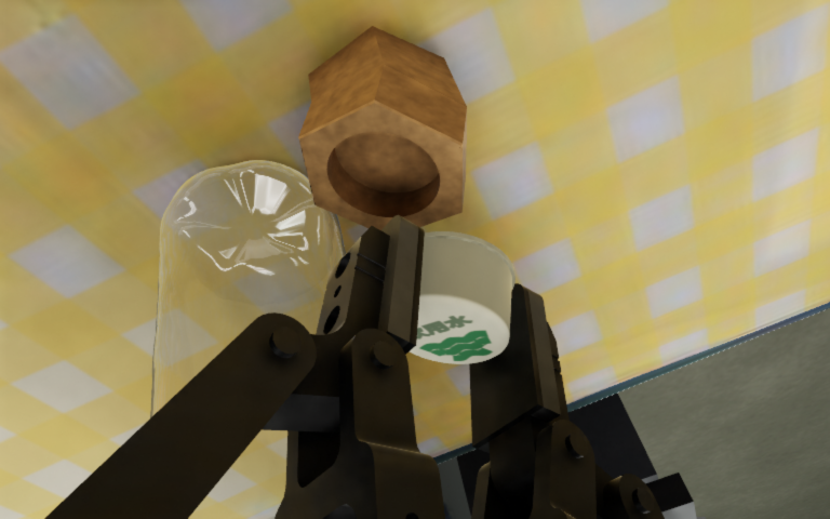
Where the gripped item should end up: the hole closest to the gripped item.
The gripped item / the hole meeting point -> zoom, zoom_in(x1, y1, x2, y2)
zoom_in(180, 0, 680, 500)
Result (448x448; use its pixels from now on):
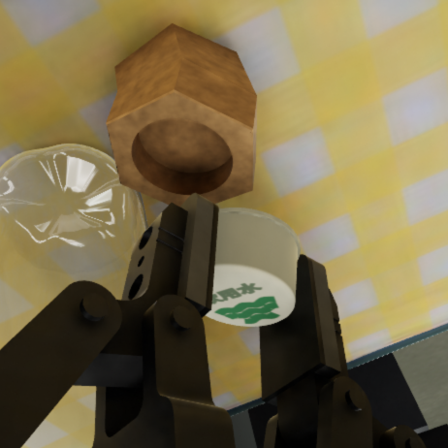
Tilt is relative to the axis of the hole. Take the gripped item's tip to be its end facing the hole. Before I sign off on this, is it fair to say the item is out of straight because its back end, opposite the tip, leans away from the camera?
Yes
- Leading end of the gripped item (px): (244, 242)
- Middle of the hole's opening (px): (181, 159)
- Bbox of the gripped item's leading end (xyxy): [189, 207, 300, 273]
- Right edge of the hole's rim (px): (232, 167)
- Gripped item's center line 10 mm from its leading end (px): (239, 272)
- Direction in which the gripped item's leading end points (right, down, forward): [0.16, -0.80, 0.58]
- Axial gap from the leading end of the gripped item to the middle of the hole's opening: 31.1 mm
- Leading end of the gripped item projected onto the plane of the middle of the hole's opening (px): (252, 166)
